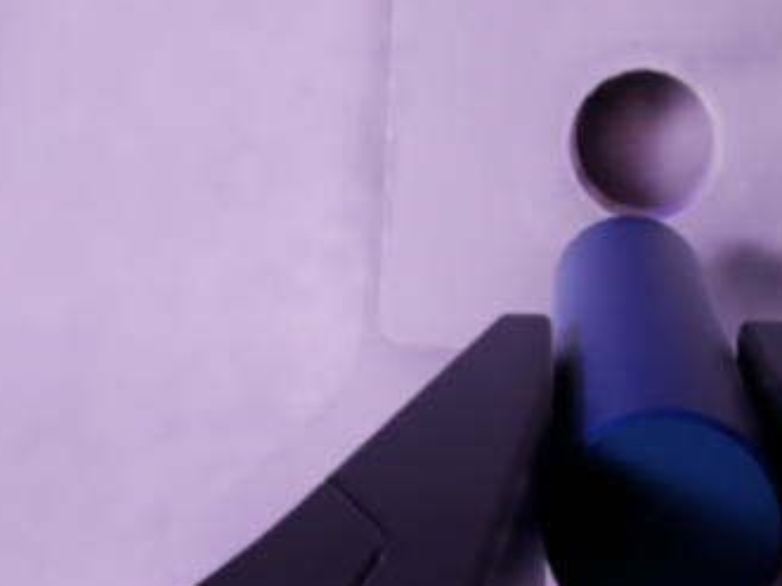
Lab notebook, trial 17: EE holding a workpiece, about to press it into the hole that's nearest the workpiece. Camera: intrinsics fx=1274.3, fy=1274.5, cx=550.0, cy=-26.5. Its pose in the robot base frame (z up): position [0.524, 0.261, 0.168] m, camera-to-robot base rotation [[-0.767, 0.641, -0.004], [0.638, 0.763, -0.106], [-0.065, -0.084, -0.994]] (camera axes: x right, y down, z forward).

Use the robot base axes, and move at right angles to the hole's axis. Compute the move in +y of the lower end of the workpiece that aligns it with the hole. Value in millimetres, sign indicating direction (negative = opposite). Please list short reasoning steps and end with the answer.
Move right ≈ 1.9 mm, along [-0.77, 0.64, 0.00]
Move down in the image ≈ -14.2 mm, along [0.64, 0.77, 0.00]
y: 1.9 × 0.64 + -14.2 × 0.77 = -9.7 mm
So: -9.7
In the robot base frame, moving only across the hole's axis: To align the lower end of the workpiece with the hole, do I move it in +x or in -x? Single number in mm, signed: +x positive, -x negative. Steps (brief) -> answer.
Move right ≈ 1.9 mm, along [-0.77, 0.64, 0.00]
Move down in the image ≈ -14.2 mm, along [0.64, 0.77, 0.00]
x: 1.9 × -0.77 + -14.2 × 0.64 = -10.6 mm
So: -10.6
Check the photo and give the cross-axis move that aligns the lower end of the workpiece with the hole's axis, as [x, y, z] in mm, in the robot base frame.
[-10.6, -9.7, 0.0]
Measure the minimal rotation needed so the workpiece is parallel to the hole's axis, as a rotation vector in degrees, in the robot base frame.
[8, -3, 0]
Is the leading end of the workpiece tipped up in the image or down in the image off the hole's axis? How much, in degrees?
up, 9 deg
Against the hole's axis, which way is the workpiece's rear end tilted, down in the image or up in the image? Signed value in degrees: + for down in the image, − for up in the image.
9
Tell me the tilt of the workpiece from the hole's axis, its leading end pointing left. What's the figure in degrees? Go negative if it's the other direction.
3
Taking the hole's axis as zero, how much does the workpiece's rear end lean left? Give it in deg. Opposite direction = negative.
-3
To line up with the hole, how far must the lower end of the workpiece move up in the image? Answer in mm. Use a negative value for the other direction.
14.2
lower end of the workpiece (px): [628, 290]
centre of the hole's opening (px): [645, 144]
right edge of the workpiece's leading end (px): [706, 289]
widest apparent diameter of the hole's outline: 152 px
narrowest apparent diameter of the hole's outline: 149 px
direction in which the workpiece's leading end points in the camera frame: [0.01, -0.07, 1.00]
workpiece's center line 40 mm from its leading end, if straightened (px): [626, 381]
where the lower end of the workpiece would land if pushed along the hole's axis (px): [629, 270]
